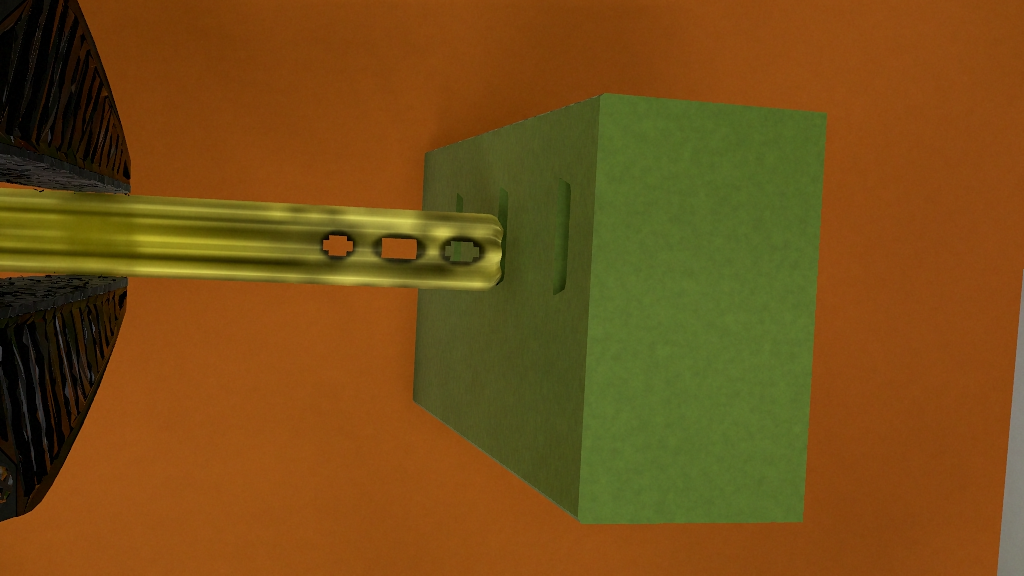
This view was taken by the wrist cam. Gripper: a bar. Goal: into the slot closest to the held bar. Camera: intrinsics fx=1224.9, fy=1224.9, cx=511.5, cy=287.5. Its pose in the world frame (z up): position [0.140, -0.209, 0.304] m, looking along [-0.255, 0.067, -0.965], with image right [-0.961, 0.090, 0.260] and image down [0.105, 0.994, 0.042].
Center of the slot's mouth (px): (501, 236)
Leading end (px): (501, 253)
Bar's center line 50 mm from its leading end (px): (208, 239)
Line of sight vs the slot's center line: 75°
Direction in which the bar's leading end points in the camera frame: [0.97, 0.04, 0.22]
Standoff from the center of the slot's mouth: 2.6 mm
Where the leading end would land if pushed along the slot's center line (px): (515, 254)

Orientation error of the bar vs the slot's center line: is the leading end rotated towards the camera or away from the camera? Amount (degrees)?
Towards, 2°

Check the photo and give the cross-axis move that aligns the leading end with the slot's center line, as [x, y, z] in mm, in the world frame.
[-0.5, -3.1, -10.4]

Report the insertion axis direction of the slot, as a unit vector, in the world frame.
[-0.99, 0.15, 0.00]

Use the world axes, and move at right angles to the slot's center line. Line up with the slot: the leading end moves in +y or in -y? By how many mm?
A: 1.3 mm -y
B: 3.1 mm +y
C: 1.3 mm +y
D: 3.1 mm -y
D

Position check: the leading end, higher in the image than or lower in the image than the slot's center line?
Lower

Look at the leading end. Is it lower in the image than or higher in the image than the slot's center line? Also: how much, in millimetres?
Lower, 3.0 mm

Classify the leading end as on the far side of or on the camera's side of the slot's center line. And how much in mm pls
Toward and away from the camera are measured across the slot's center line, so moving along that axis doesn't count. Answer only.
Camera's side, 10.4 mm

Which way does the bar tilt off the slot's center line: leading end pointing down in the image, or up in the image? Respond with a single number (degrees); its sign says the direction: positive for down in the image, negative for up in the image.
0
